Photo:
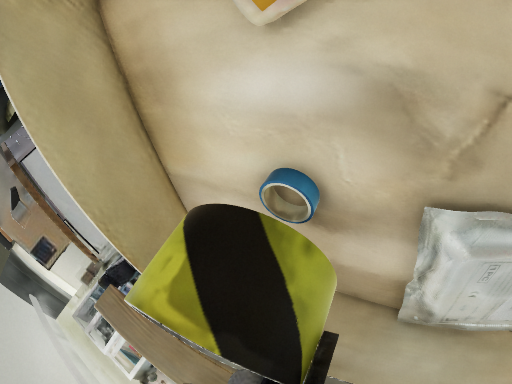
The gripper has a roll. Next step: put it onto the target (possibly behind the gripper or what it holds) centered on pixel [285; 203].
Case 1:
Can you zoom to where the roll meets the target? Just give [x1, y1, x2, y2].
[130, 130, 380, 380]
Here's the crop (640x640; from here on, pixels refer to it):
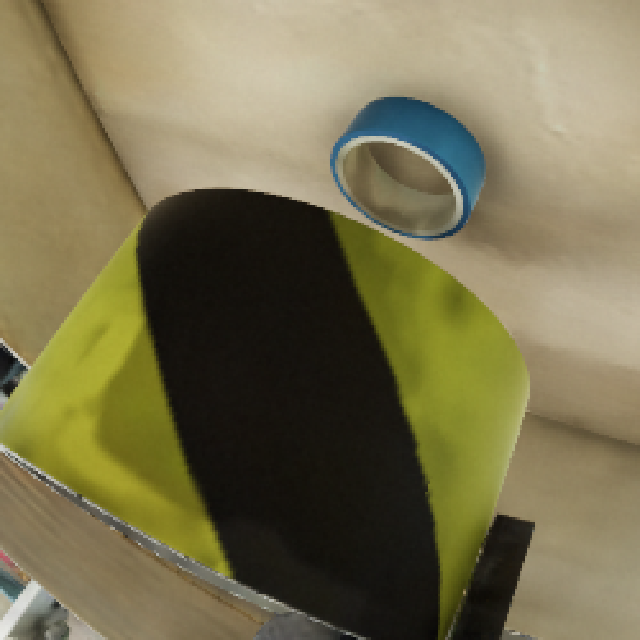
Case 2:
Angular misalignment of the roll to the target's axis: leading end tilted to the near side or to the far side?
Far side
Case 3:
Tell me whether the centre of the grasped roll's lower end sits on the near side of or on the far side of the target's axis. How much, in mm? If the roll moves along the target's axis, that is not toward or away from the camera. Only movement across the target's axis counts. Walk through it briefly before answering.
Leading end at [320, 340], target at [397, 188]
Gap along the axis ≈ 37.2 mm
Pushed straight on, it lands at [395, 210]
Its miss has a component of 20.3 px to the far side
Scale that way ≈ 2.55 px/mm
Offset = 20.3 / 2.55 = 8.0 mm
Answer: Far side, 8.0 mm
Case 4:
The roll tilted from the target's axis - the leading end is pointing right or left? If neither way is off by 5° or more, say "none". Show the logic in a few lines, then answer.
Leading end at [320, 340]
50 mm back along its center line: [203, 560]
If it were straight, that would be at [188, 551]
The difference has a component of 16.8 px right
At about 5.65 px/mm, that's 16.8 / 5.65 = 3.0 mm
Its back end leans asin(3.0 / 50) = 3° that way, so its leading end points left
Answer: none
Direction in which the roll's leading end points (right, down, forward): [0.40, -0.65, 0.64]
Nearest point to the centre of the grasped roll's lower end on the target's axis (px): [318, 322]
